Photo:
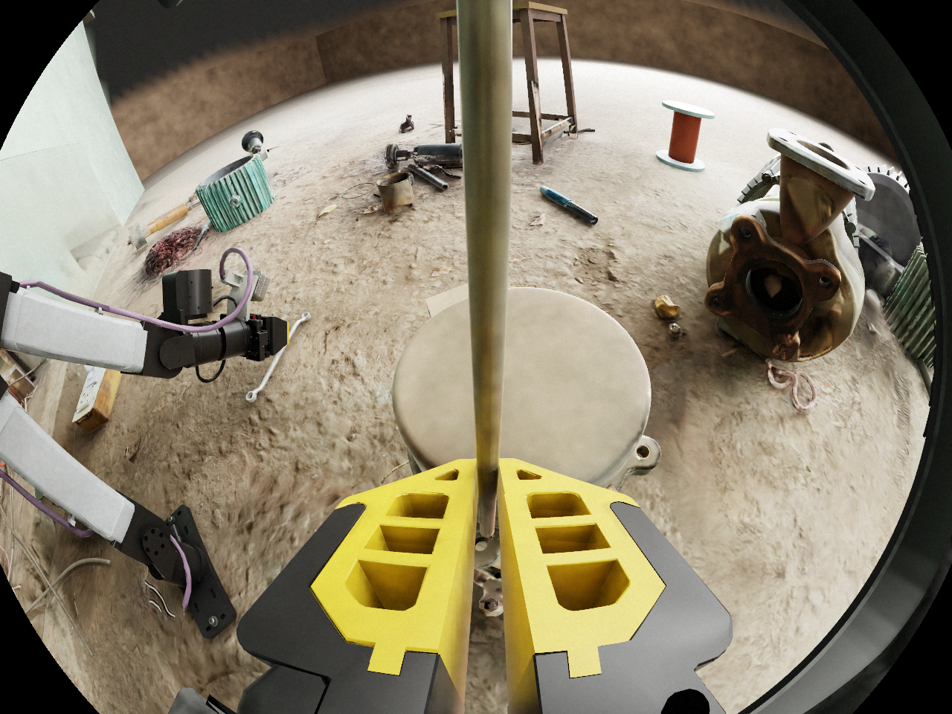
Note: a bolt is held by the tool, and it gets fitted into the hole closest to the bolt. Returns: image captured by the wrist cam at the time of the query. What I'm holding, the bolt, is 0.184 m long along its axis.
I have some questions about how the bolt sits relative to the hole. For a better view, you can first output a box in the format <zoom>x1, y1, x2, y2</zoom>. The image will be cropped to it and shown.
<zoom>440, 480, 540, 580</zoom>
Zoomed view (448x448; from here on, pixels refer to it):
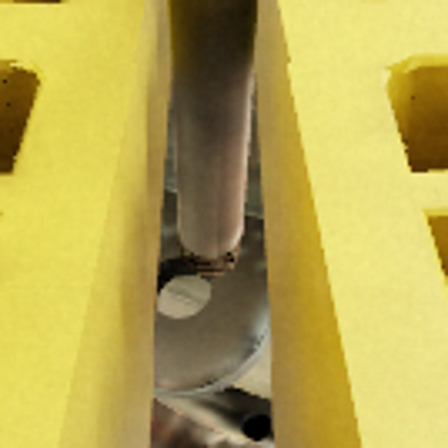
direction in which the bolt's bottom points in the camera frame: [0.02, 0.70, 0.72]
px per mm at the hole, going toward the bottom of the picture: 10.2
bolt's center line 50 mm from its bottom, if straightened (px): (150, 102)
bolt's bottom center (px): (209, 252)
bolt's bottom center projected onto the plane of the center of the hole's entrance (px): (215, 265)
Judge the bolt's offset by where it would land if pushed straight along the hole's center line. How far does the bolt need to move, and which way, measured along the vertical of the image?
2.1 mm toward the bottom
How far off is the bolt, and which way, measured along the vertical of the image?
2.1 mm toward the top
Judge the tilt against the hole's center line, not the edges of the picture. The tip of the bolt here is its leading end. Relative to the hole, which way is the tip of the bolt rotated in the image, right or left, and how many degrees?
Left, 4 degrees
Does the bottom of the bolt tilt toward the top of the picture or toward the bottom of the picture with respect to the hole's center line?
down
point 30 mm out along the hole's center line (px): (143, 224)
